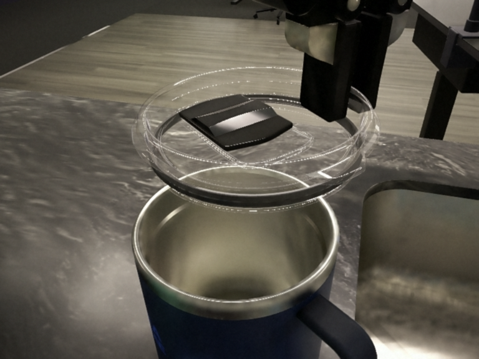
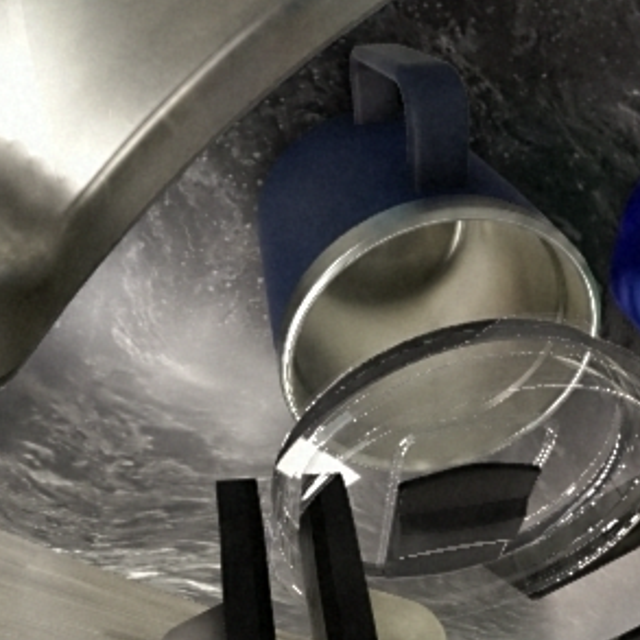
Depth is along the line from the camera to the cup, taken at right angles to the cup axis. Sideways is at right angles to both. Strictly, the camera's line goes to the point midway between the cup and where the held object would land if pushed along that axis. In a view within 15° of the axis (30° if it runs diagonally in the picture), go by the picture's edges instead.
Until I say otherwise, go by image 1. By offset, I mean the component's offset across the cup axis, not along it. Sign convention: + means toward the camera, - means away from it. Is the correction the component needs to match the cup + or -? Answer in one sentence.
The correction is +.
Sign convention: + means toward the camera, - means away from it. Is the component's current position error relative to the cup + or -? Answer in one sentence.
The error is -.
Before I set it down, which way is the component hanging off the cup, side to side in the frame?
Right
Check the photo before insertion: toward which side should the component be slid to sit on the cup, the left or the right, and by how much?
The left, 8 mm
